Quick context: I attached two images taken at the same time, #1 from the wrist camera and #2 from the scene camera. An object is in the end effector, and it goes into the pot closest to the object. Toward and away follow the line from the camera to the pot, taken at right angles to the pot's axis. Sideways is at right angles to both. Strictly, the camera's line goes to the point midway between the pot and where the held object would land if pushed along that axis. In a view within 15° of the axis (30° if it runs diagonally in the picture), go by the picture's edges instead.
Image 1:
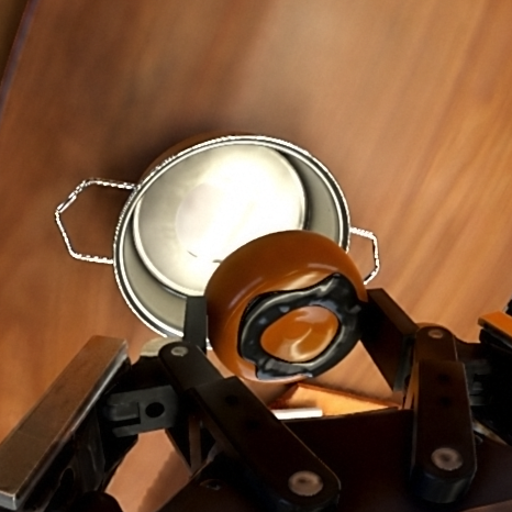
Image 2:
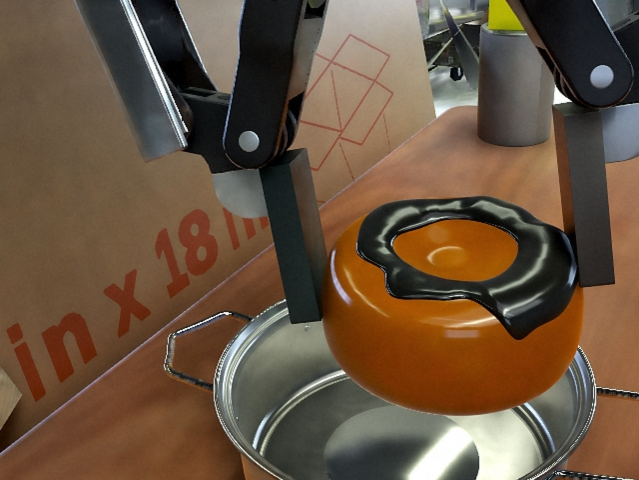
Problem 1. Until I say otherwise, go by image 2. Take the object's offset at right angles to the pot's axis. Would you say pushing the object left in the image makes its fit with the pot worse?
No
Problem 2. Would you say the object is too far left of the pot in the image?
No
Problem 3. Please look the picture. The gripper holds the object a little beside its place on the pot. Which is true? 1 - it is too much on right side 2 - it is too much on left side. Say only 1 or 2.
1
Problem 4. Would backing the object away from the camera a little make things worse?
No
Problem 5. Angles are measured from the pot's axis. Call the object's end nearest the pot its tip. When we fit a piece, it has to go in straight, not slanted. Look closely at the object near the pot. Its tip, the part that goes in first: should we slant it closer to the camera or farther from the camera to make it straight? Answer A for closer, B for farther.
A
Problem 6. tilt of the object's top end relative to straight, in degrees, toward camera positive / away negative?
+4°
